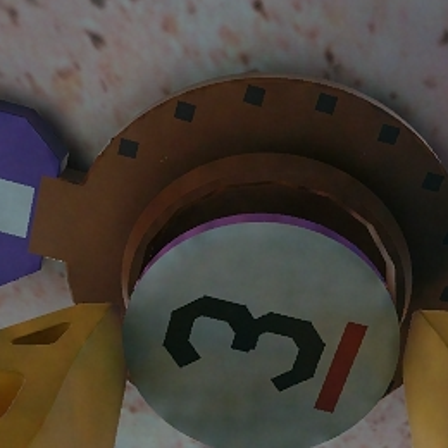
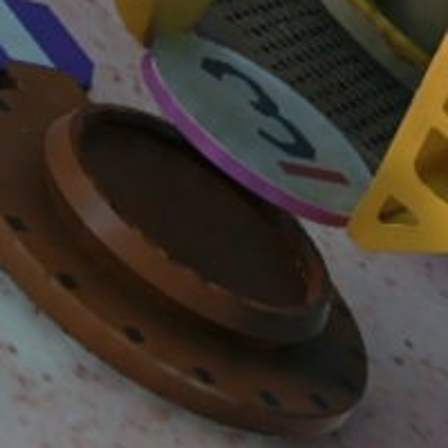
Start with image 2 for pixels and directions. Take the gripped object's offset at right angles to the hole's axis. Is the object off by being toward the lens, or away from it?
Away from the lens, 2.3 mm.
